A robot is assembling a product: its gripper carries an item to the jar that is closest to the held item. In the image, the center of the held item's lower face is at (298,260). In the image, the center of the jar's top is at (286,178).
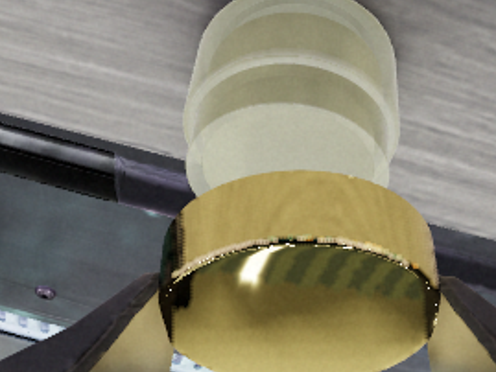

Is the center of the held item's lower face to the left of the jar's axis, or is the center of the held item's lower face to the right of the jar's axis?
right
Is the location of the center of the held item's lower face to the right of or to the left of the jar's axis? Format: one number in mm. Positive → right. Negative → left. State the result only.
3.8
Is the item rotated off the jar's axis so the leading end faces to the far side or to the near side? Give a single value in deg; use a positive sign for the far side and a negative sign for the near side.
1
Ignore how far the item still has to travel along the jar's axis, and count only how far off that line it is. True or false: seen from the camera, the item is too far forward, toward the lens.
True
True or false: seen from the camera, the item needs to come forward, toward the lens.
False
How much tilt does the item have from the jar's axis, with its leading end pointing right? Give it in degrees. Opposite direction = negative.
-4
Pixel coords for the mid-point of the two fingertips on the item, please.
(298,271)
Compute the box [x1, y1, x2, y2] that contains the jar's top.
[185, 102, 389, 239]
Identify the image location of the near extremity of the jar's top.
(291,102)
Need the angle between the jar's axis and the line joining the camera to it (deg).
49°
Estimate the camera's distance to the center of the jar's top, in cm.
17.0 cm
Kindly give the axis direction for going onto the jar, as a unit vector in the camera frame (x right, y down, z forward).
[0.06, -0.76, 0.65]
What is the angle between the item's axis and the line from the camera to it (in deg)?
55°
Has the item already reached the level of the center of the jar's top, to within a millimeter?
no
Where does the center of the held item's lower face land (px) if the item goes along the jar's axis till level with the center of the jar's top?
(304,161)
